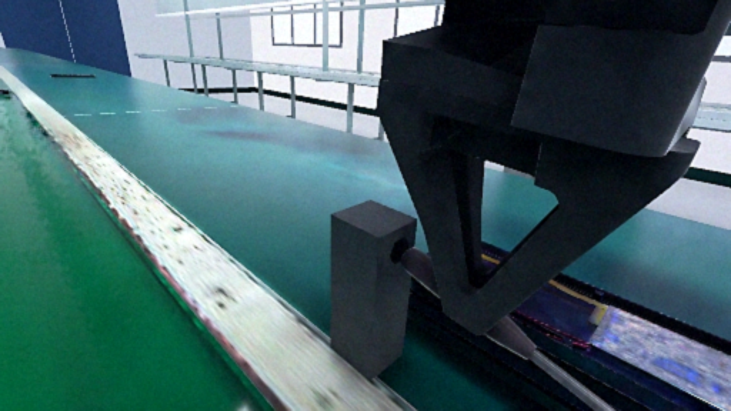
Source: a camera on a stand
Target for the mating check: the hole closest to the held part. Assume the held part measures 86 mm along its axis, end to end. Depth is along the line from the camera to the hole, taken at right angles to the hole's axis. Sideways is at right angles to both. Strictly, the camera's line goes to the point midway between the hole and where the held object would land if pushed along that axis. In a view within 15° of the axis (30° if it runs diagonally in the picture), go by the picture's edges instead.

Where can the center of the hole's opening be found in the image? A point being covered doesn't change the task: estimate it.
x=399, y=250
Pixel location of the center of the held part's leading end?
x=406, y=255
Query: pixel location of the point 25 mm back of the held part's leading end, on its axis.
x=458, y=295
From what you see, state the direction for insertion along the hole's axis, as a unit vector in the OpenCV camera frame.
[-0.71, -0.31, 0.63]
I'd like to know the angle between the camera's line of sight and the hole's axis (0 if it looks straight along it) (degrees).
59°
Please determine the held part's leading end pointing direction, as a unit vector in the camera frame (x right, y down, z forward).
[-0.68, -0.51, 0.52]
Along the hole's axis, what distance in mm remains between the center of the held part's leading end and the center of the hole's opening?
3.5 mm
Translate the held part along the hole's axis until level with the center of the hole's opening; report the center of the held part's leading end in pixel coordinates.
x=399, y=251
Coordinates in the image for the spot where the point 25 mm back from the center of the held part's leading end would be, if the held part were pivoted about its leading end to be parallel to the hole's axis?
x=462, y=283
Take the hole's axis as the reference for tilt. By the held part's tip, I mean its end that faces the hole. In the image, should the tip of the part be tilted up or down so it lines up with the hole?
down
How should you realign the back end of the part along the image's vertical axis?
Tilt it up
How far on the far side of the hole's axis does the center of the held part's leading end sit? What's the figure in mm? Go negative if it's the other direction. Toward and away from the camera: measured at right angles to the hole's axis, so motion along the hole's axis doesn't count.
+0.2
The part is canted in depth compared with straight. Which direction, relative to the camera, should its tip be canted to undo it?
Away from the camera
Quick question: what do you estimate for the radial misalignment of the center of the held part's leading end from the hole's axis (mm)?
0.5 mm
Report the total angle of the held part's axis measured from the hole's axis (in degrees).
13°
